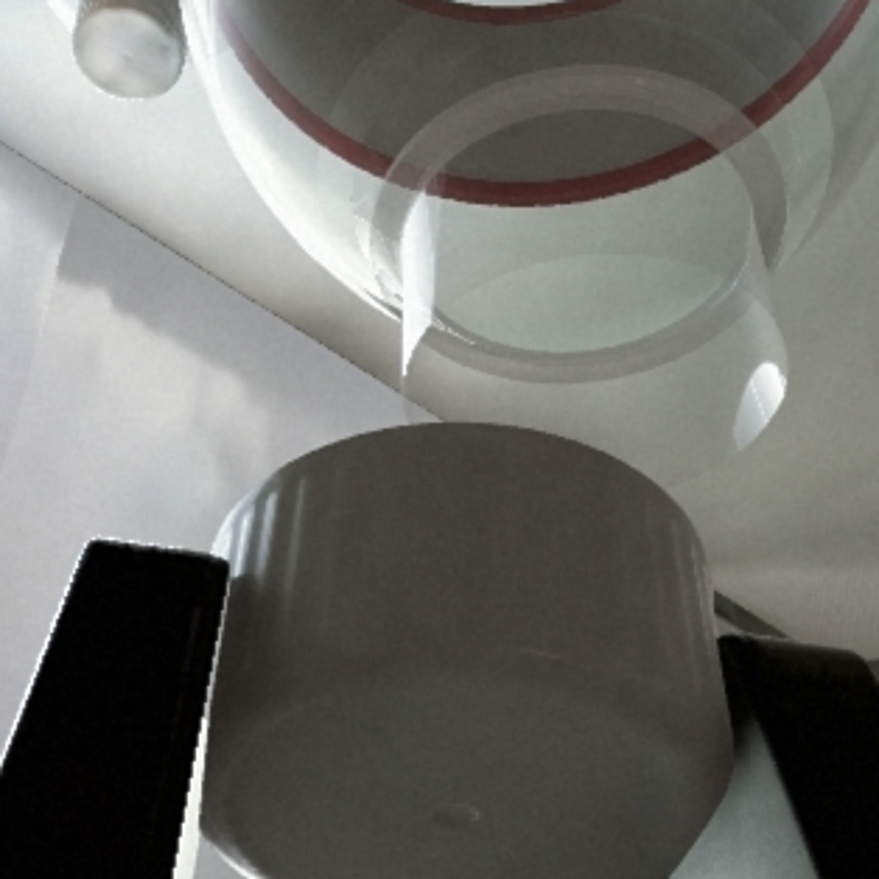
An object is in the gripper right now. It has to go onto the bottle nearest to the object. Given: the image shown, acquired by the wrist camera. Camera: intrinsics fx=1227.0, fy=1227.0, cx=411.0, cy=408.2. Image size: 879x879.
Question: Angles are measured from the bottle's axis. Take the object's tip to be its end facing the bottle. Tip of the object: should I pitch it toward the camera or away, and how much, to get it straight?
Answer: Toward, 7°

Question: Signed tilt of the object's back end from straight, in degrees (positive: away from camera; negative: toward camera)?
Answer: -7°

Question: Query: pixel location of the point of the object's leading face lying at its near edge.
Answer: [432, 422]

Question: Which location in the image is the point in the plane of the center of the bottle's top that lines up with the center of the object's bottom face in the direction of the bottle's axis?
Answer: [450, 261]

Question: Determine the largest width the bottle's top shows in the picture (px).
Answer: 424 px

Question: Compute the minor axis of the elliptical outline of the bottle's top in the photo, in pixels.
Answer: 308 px

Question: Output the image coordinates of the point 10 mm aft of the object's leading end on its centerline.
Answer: [456, 763]

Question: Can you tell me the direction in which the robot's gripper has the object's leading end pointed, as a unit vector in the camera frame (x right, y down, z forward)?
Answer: [0.03, -0.68, 0.73]

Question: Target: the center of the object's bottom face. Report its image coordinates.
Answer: [456, 602]

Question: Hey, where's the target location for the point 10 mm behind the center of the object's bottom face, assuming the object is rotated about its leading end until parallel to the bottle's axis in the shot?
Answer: [459, 775]

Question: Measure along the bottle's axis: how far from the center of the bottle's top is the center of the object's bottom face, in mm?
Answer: 27 mm

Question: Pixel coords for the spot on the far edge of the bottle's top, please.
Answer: [578, 389]
